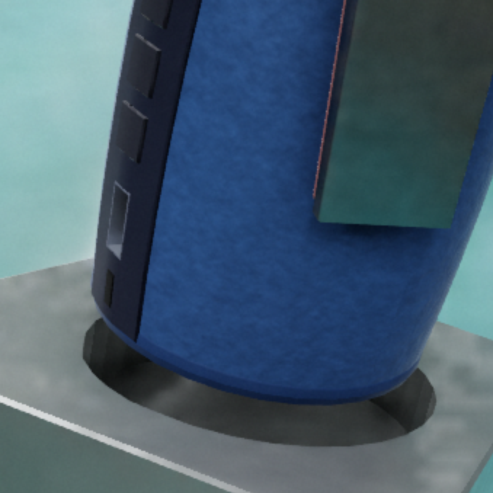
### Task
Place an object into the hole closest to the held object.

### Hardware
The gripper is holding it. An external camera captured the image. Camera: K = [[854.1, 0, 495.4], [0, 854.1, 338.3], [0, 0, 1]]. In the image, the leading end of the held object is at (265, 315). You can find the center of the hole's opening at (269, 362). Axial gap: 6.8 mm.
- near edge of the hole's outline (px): (254, 442)
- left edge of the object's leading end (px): (96, 273)
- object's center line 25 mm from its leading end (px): (291, 218)
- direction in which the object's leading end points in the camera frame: [-0.34, 0.85, 0.40]
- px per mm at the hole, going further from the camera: 1.7
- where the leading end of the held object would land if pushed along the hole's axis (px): (259, 342)
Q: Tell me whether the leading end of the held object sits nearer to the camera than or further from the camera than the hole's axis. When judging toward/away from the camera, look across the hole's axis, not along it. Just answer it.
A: further
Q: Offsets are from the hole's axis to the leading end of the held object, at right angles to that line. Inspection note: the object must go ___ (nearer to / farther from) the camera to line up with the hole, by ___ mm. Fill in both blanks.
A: Nearer to, 11 mm
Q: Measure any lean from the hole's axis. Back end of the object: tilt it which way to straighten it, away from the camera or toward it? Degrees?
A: Away from the camera, 8°
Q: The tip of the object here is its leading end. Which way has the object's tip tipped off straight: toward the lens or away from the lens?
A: Away from the lens, by 8°.
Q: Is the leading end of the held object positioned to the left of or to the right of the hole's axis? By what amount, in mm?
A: 3 mm left
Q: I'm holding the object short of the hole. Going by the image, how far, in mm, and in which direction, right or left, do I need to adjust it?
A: 3 mm, right
